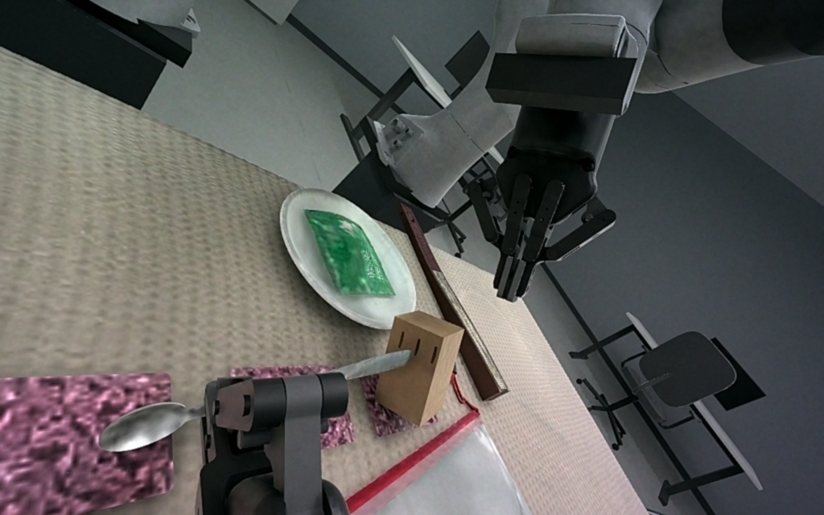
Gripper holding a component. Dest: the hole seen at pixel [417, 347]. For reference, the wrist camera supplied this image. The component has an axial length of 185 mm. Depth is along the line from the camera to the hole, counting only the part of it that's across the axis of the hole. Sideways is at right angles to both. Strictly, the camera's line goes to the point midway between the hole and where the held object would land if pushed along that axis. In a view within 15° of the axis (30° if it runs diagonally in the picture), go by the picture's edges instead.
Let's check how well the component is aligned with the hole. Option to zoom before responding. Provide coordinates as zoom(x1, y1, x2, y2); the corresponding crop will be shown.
zoom(330, 300, 430, 400)
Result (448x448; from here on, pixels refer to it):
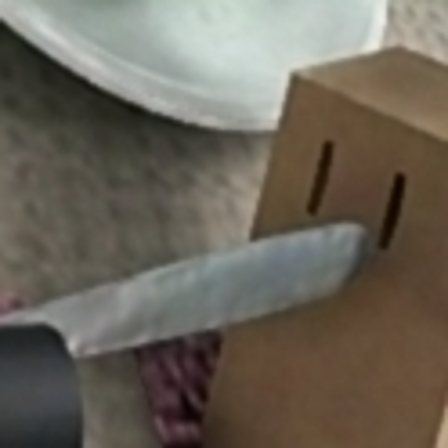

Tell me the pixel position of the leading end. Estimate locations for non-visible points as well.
[369, 251]

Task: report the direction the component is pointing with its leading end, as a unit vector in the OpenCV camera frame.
[0.64, 0.05, 0.77]

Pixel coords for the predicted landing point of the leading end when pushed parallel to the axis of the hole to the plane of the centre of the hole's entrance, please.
[381, 245]

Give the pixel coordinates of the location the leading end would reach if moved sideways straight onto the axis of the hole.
[381, 217]

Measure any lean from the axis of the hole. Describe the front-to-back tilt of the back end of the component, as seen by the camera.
Leaning away from the camera

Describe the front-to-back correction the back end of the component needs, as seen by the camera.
Leaning toward the camera

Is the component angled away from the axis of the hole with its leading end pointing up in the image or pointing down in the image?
Down

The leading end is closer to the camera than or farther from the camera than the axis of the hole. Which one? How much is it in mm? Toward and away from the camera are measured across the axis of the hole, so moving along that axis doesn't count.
Farther, 5 mm

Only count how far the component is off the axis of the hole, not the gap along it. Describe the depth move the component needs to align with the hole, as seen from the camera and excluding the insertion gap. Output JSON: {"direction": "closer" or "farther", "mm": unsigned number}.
{"direction": "closer", "mm": 5}
